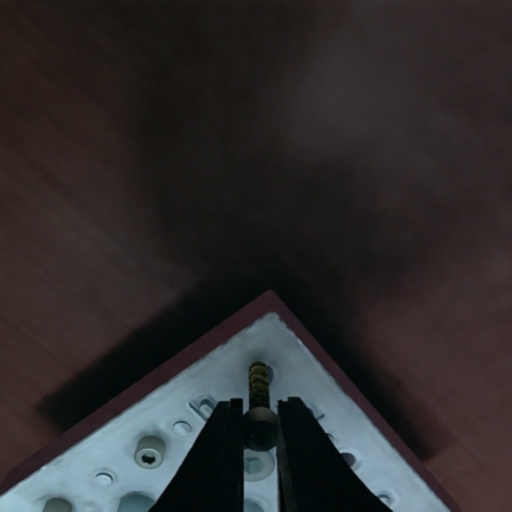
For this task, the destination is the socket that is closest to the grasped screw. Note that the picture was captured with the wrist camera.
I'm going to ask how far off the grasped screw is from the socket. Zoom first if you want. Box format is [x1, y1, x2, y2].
[180, 300, 360, 480]
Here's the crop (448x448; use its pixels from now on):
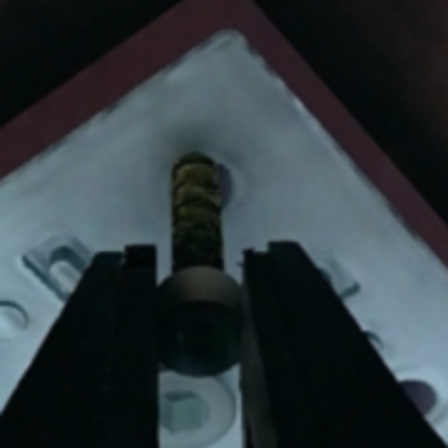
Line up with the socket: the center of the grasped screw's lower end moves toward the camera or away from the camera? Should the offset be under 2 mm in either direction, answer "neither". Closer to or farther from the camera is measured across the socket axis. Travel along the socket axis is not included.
Away
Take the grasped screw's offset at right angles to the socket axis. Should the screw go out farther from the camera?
Yes
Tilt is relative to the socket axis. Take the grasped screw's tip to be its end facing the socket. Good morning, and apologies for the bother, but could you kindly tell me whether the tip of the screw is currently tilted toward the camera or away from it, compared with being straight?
Away
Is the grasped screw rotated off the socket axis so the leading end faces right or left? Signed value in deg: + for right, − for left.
-1
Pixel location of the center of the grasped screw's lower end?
(193, 166)
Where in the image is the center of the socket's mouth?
(202, 187)
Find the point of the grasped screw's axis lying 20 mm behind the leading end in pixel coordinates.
(198, 301)
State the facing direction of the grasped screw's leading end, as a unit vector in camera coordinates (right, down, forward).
[-0.02, -0.35, 0.94]
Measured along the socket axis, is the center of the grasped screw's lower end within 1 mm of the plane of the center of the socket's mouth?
Yes
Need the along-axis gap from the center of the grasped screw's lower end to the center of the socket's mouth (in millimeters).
0.8 mm
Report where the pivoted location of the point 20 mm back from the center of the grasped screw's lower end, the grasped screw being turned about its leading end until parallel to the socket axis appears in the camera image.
(196, 309)
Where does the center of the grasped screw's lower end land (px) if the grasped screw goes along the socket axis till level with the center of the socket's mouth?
(193, 161)
